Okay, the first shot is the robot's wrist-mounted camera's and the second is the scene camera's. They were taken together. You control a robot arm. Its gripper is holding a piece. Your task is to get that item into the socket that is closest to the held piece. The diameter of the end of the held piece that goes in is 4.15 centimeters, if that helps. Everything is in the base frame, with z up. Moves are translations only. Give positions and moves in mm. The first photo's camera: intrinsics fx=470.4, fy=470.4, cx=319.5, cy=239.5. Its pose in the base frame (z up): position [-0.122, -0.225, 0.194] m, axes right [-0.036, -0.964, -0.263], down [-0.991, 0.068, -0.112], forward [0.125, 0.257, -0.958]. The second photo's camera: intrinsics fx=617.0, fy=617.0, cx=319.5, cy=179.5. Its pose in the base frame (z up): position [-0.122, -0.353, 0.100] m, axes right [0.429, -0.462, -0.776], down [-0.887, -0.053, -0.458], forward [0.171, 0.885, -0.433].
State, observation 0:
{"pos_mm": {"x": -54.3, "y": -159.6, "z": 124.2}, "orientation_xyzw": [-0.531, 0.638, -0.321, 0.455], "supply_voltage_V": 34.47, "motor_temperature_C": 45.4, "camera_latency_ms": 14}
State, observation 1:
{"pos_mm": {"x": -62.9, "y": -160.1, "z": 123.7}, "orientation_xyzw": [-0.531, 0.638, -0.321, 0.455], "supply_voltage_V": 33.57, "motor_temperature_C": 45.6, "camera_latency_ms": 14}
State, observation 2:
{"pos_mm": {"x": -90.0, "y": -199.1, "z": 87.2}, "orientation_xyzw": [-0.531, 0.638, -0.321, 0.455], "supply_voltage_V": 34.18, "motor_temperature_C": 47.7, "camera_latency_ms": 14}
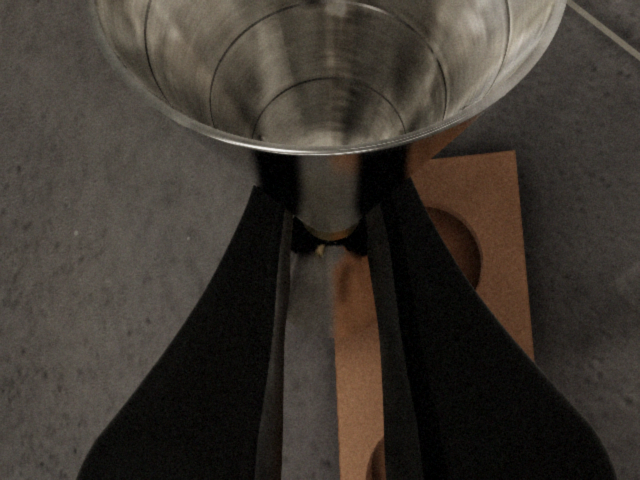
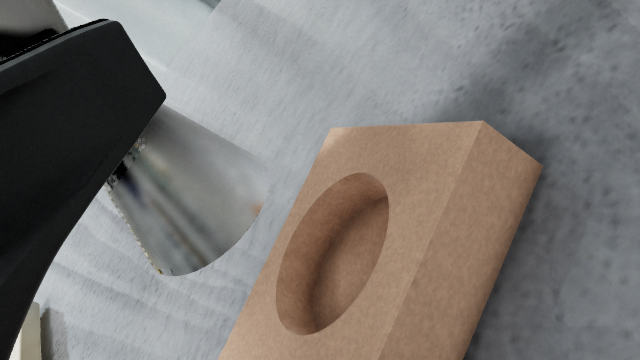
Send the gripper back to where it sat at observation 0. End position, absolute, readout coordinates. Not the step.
{"x": -54.3, "y": -159.6, "z": 124.2}
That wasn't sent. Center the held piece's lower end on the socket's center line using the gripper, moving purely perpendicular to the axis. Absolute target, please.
{"x": -85.9, "y": -224.6, "z": 87.2}
